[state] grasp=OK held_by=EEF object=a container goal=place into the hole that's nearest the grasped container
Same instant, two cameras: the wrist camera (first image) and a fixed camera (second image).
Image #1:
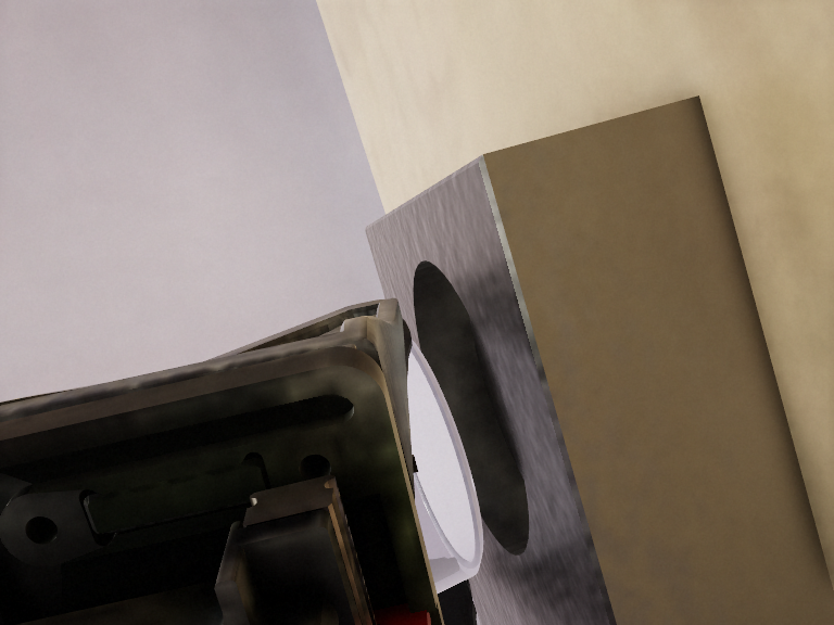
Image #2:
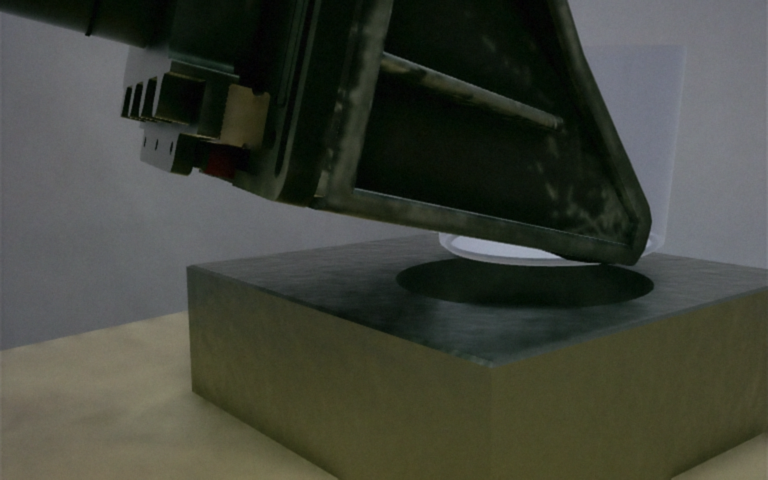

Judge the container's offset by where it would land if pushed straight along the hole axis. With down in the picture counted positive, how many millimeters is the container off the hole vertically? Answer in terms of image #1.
5 mm
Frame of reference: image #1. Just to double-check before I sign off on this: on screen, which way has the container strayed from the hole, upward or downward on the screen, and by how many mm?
Downward, 5 mm
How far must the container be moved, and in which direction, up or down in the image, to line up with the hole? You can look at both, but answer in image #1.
5 mm up
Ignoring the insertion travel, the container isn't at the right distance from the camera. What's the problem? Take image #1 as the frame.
It's too far from the camera.
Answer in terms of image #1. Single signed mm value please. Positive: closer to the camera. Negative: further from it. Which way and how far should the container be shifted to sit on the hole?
21
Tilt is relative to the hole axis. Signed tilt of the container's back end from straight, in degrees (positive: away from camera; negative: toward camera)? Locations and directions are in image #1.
-1.8°
